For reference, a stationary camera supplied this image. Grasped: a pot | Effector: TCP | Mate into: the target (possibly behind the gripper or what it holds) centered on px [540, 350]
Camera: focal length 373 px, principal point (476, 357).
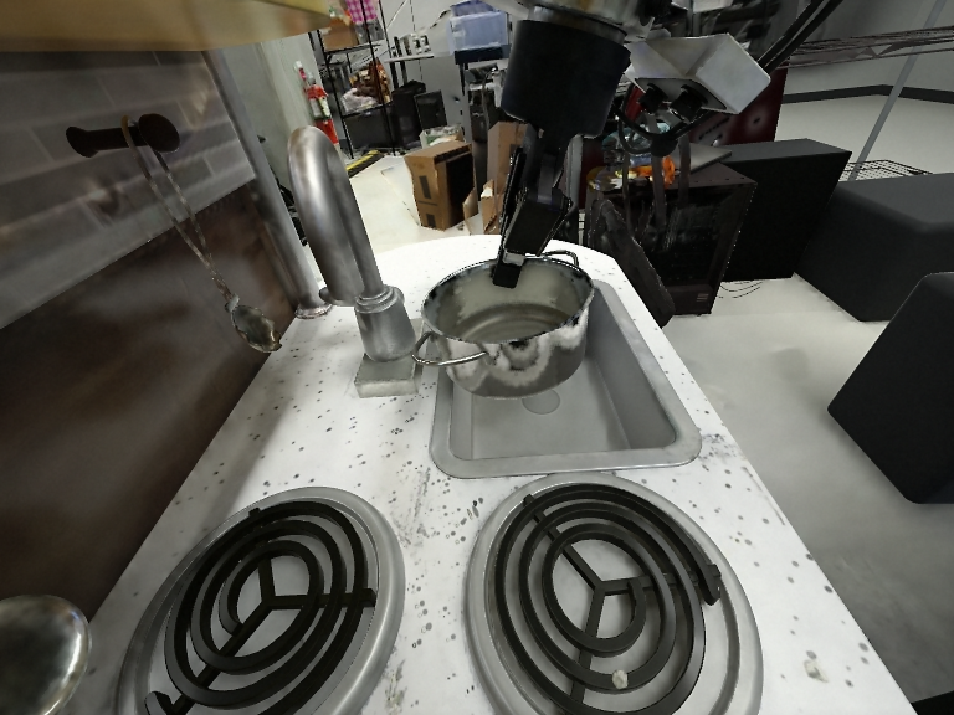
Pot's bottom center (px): (513, 355)
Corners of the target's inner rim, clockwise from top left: (458, 295), (596, 283), (683, 446), (448, 460)
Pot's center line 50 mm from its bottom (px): (506, 305)
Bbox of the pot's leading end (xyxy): [454, 322, 576, 399]
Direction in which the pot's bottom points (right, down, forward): [0.17, 0.78, 0.61]
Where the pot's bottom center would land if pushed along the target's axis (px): (513, 367)
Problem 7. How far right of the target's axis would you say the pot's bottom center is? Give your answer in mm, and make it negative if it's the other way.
-24.0
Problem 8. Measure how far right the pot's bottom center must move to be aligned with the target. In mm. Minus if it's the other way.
24.0
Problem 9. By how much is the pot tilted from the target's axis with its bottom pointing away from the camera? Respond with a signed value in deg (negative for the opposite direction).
-1
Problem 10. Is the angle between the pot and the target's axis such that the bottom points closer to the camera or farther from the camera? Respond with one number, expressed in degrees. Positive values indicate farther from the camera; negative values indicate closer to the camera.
-1
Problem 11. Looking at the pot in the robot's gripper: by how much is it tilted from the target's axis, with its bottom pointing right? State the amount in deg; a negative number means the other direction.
5
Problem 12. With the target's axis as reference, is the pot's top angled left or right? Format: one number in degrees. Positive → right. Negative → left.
-5
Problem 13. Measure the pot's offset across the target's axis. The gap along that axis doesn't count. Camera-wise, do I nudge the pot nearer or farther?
farther
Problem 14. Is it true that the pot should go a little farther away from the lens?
Yes
